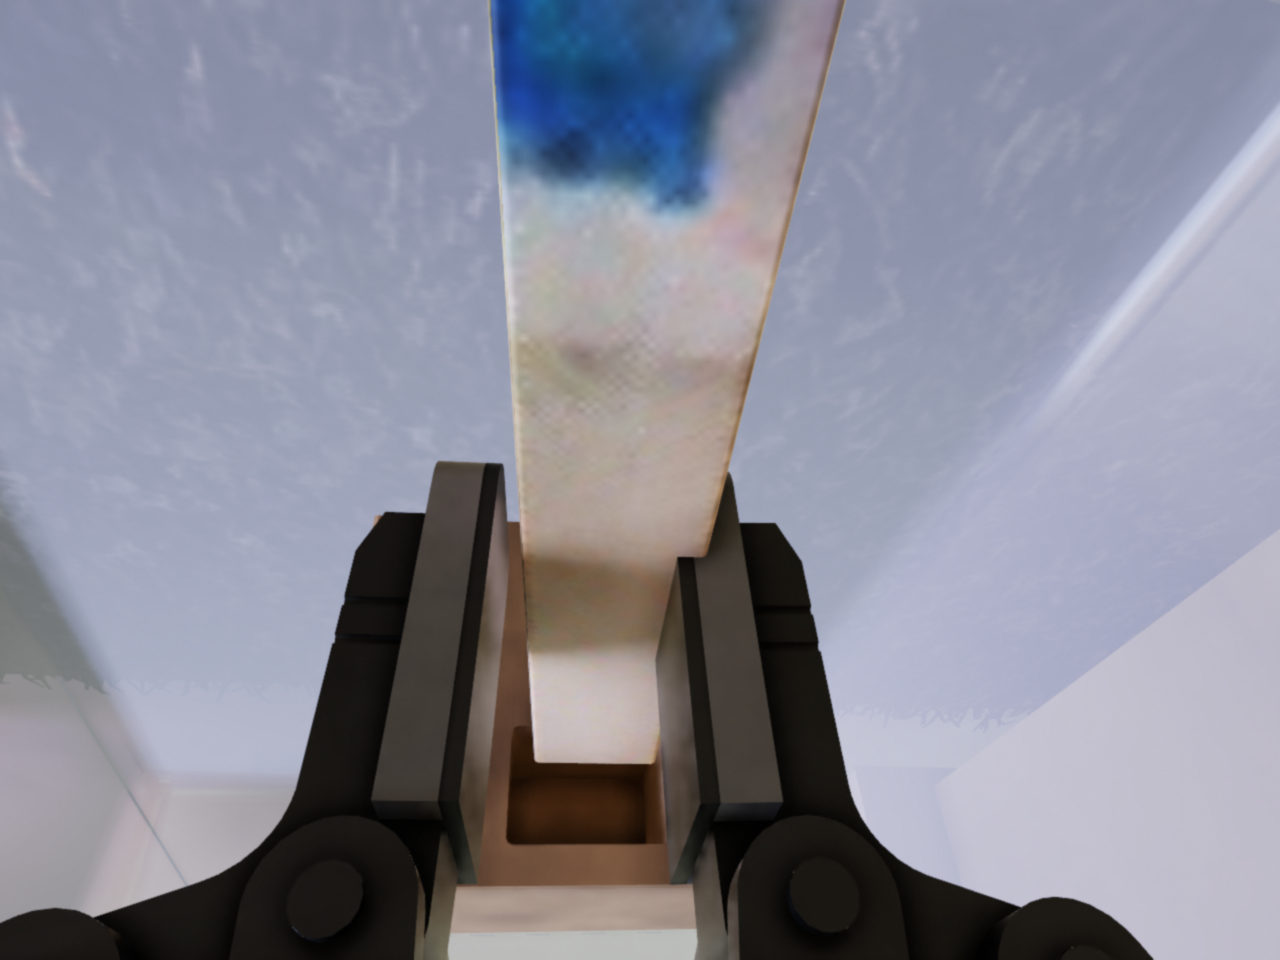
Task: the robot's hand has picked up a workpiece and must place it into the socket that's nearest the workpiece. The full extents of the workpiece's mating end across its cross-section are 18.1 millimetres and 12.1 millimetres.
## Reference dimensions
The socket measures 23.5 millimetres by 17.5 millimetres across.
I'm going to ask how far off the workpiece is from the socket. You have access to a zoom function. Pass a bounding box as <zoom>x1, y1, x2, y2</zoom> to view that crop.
<zoom>410, 430, 940, 960</zoom>
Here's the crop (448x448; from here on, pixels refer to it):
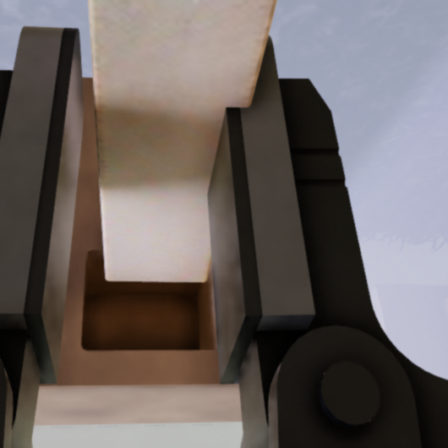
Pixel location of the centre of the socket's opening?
[151, 298]
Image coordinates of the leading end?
[156, 250]
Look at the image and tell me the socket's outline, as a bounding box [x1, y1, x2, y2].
[80, 249, 220, 350]
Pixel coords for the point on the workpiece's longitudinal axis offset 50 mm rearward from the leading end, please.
[172, 93]
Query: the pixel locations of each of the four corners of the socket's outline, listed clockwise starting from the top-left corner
[86, 249], [213, 251], [220, 349], [80, 350]
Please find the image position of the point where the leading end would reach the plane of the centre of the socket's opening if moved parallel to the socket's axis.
[155, 254]
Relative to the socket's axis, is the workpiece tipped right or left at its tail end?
Left
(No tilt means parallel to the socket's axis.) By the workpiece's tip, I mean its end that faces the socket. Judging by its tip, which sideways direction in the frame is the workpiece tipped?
Right
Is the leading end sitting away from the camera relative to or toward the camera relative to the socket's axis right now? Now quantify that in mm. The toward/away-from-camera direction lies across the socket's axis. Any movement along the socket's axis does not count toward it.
Away, 8.0 mm
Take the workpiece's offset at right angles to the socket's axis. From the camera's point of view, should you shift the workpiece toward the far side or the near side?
The near side
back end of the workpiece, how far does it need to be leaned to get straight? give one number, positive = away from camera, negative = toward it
+2°
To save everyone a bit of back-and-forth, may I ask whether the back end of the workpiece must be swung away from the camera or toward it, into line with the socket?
Away
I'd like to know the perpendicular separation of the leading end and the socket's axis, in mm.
8.0 mm
